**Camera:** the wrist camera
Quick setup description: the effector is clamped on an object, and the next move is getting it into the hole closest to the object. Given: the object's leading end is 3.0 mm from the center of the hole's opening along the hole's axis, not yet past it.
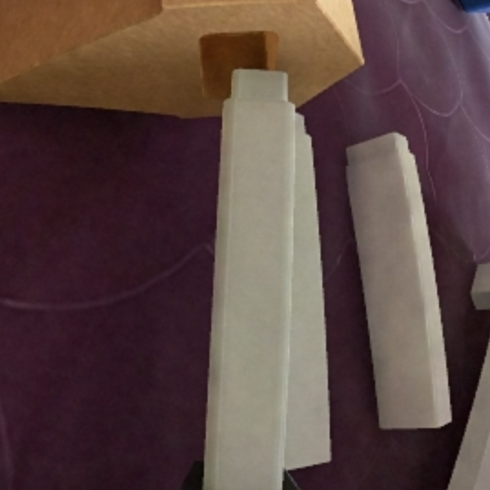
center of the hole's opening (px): (238, 68)
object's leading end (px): (256, 96)
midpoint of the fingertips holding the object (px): (236, 477)
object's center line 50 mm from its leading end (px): (250, 247)
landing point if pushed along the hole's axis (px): (255, 88)

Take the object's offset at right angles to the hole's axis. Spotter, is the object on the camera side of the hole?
No

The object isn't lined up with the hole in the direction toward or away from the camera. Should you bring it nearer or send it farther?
Nearer

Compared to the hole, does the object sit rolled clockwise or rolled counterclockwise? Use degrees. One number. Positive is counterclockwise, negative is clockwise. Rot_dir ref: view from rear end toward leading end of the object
-1

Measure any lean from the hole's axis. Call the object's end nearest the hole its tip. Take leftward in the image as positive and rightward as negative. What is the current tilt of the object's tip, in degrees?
-7°

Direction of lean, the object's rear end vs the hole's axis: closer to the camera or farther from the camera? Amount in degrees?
closer, 1 degree
